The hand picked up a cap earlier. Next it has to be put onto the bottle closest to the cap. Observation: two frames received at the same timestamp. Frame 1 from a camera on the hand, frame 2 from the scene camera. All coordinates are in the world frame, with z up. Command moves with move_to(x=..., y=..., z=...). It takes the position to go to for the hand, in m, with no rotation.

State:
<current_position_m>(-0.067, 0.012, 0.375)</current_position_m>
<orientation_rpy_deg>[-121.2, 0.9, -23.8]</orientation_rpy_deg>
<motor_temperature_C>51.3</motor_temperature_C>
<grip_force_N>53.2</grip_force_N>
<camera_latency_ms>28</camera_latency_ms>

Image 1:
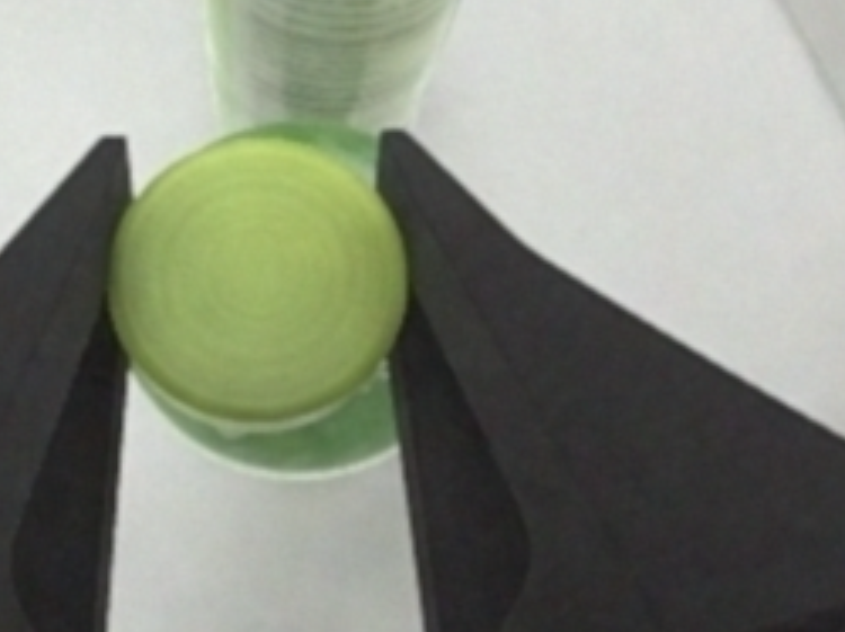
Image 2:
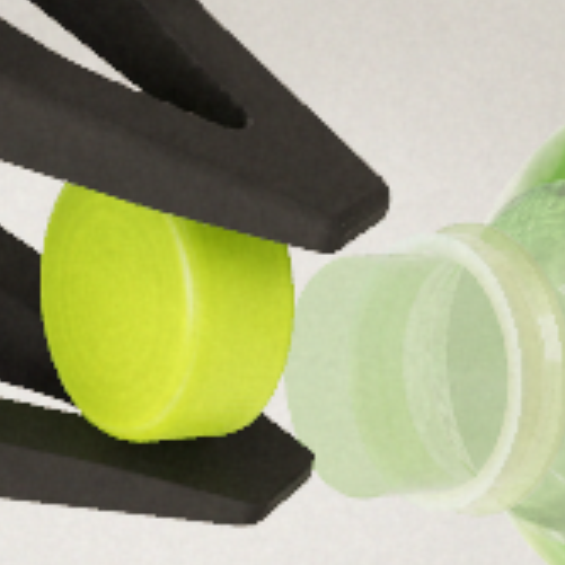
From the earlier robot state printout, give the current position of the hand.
(-0.067, 0.012, 0.375)

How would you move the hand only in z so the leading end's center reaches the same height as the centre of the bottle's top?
move_to(x=-0.067, y=0.012, z=0.360)
